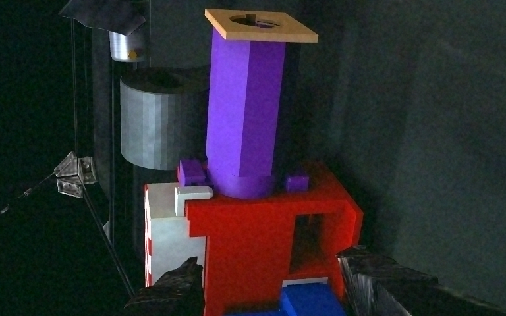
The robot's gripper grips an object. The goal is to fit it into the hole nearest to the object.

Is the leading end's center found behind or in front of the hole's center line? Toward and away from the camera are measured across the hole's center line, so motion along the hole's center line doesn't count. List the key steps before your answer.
Leading end at (131, 58), hole at (167, 79)
Gap along the axis ≈ 9.1 mm
Pushed straight in, it lands at (131, 76)
Its miss has a component of 2.0 px away from the viewer
Scale that way ≈ 0.58 px/mm
Offset = 2.0 / 0.58 = 3.4 mm
Answer: behind

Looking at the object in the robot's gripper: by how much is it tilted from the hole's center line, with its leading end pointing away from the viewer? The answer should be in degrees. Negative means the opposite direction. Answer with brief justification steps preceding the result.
If it were straight, the object would be seen about 75° from end-on
It's seen about 79° from end-on
Its back end leans 79 - 75 = 4° away from the viewer, so its leading end points toward the viewer
Answer: -4

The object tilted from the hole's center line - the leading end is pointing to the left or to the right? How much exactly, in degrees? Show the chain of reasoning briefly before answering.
Leading end at (131, 58)
10 mm back along its center line: (130, 38)
If it were straight, that would be at (131, 38)
The difference has a component of 1.0 px to the left
At about 2.1 px/mm, that's 1.0 / 2.1 = 0.5 mm
Its back end leans asin(0.5 / 10) = 3° that way, so its leading end points to the right
Answer: 3° right

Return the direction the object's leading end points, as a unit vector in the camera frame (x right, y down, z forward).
[-0.03, 0.93, 0.36]

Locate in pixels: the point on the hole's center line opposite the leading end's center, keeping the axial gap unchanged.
(168, 61)
